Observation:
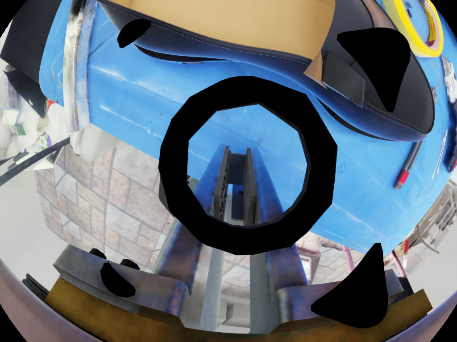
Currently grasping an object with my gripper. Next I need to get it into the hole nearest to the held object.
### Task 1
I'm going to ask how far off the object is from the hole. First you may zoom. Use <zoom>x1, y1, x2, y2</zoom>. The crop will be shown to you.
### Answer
<zoom>170, 120, 270, 220</zoom>
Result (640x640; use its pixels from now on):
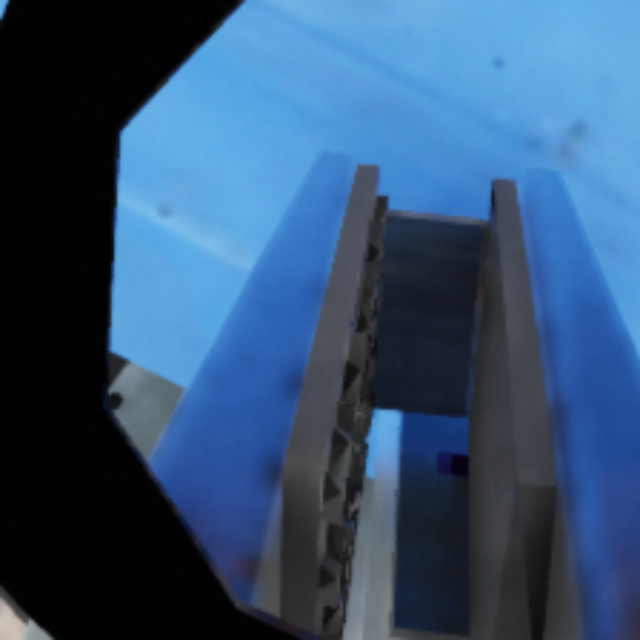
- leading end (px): [418, 413]
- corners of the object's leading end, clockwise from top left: [364, 405], [471, 417], [471, 421], [363, 409]
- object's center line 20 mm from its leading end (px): [437, 215]
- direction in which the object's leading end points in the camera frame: [-0.07, 0.89, 0.46]
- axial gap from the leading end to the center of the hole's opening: 2.1 mm
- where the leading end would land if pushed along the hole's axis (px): [414, 432]
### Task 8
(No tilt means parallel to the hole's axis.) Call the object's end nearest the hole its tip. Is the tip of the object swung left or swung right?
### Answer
It's swung right.
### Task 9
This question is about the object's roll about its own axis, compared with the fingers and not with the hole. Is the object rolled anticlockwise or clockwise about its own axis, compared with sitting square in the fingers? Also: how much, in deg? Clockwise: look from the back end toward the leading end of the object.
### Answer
clockwise, 2 deg
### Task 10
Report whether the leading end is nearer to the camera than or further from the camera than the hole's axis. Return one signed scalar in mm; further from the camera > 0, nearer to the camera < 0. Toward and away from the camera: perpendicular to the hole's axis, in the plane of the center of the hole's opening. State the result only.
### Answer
3.3
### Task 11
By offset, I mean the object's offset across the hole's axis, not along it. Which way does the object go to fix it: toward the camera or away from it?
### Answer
Toward the camera, 3.3 mm.
